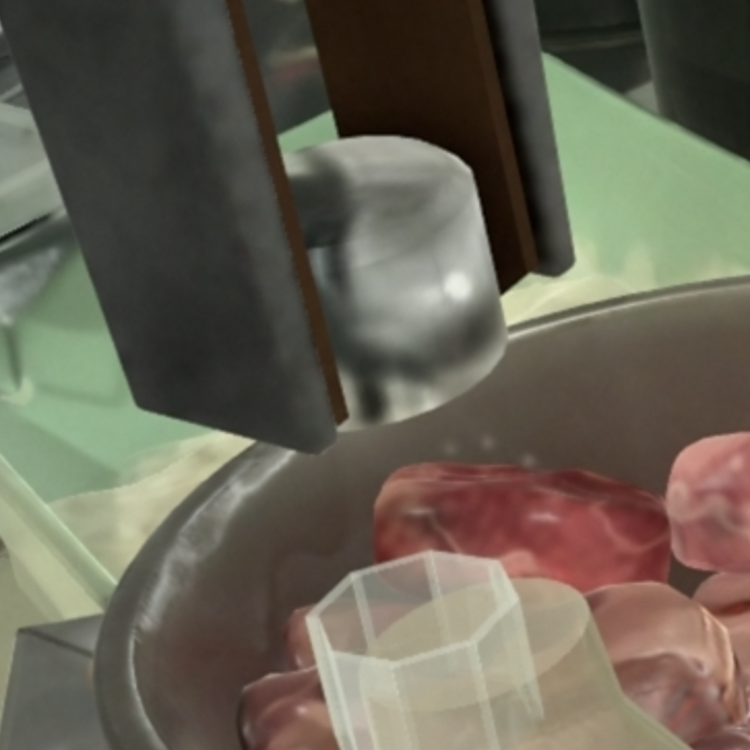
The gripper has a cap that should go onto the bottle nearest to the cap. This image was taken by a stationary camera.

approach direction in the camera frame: [0.16, 0.85, 0.50]
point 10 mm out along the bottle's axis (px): (392, 531)
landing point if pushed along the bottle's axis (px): (430, 616)

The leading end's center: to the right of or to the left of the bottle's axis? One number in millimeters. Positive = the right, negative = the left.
2

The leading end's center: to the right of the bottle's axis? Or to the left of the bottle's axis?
right

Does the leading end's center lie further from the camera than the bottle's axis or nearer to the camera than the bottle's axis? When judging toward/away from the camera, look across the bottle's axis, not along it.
nearer

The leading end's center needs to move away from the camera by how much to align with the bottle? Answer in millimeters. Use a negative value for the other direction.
3
